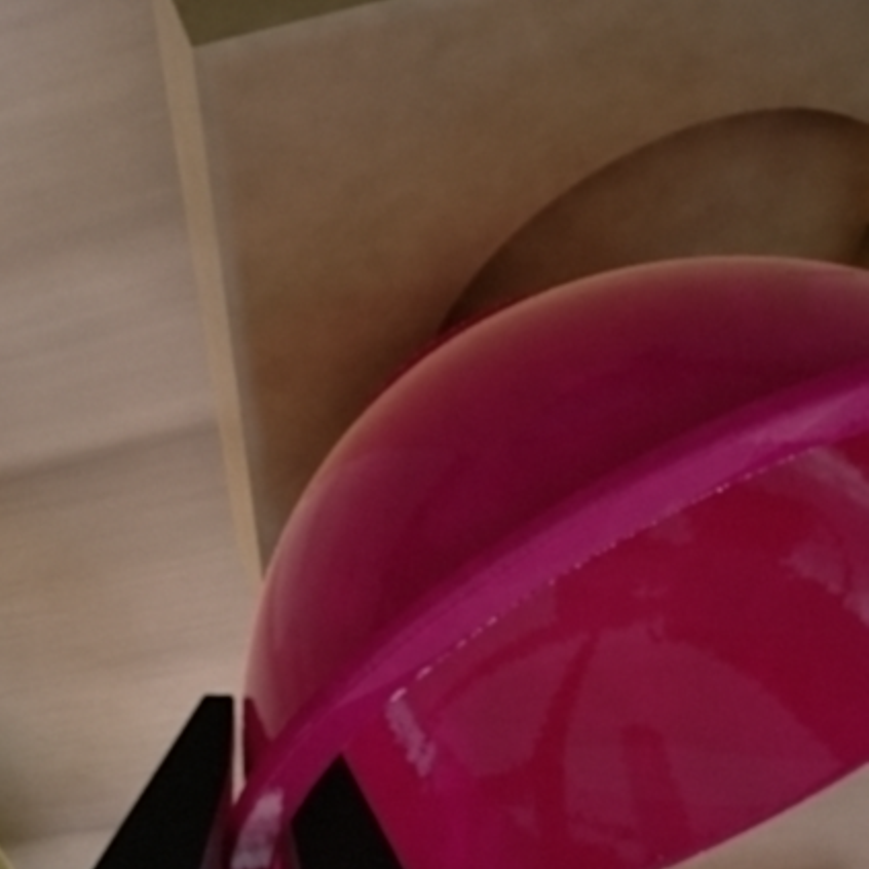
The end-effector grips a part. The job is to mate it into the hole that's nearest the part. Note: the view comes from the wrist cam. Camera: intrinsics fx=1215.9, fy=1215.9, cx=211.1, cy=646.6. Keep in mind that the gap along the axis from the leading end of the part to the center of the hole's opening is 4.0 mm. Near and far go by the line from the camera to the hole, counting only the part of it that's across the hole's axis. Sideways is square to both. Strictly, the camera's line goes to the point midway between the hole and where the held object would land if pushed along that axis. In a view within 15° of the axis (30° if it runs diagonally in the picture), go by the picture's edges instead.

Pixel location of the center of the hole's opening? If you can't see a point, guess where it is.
(658, 345)
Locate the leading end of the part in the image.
(498, 431)
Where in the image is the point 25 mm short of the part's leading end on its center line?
(584, 564)
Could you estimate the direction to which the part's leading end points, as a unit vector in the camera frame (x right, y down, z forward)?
[-0.32, -0.79, 0.52]
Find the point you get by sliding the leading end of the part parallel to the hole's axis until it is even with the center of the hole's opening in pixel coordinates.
(488, 411)
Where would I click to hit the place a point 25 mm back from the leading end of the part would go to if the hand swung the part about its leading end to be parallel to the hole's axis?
(568, 567)
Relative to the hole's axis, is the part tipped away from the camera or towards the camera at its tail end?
Away
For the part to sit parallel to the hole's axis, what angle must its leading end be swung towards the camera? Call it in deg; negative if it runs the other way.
-3
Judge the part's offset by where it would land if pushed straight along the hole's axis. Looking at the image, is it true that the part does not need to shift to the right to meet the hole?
No
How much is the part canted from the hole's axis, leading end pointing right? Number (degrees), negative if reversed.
-4
